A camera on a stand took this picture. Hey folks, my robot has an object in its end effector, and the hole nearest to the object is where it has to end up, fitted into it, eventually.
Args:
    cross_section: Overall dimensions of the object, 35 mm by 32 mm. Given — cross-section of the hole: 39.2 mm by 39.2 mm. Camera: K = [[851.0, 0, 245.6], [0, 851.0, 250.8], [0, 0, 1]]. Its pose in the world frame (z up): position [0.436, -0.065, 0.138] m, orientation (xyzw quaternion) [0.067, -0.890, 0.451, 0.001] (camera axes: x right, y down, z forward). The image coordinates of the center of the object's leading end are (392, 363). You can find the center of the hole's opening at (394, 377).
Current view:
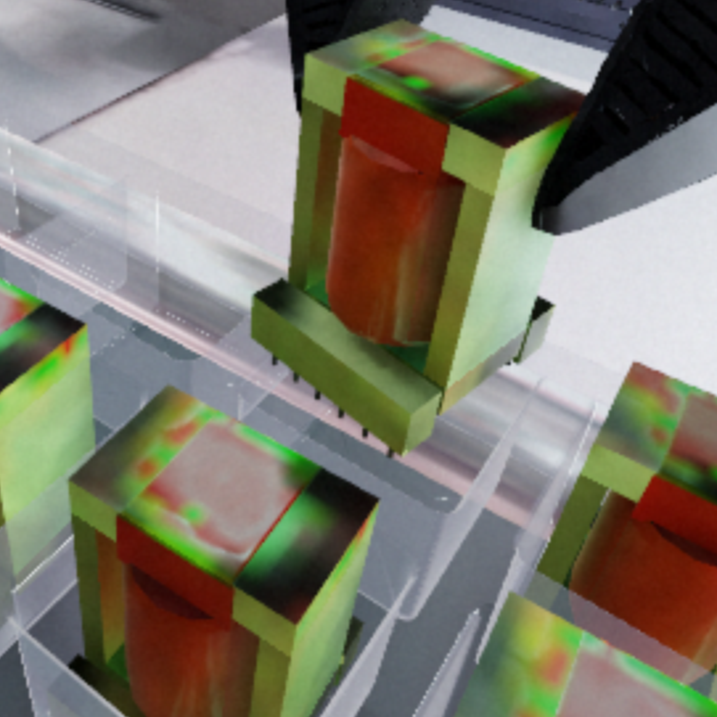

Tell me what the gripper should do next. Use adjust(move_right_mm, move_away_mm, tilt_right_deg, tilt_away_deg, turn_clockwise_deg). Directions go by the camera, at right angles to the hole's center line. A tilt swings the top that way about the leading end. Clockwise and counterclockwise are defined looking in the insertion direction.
adjust(0.9, 0.7, 1, 1, -12)
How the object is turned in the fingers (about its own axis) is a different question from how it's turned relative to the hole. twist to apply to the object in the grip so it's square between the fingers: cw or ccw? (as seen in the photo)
ccw
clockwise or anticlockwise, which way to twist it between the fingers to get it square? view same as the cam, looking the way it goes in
anticlockwise
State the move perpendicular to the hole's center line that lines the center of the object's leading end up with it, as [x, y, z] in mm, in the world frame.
[-1.0, -0.5, 0.0]
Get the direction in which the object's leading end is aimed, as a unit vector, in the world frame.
[-0.03, -0.02, -1.00]
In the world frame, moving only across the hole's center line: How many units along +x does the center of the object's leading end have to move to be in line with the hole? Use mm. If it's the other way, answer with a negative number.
-1.0
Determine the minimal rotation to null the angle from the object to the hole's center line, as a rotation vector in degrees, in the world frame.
[1, -2, 0]
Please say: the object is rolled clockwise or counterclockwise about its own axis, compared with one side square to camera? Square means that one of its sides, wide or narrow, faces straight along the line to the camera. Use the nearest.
clockwise
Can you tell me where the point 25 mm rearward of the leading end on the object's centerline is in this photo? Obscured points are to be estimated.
(415, 243)
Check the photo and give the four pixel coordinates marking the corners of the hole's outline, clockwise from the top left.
(227, 389), (352, 273), (552, 366), (452, 520)
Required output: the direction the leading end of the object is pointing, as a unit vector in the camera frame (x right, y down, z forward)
[-0.03, 0.79, 0.61]
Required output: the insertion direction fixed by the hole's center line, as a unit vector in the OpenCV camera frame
[-0.06, 0.80, 0.59]
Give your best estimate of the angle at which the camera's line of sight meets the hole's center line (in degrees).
47
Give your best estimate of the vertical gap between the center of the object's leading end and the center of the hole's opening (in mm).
3.5
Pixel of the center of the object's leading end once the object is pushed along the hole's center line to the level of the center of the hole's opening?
(388, 379)
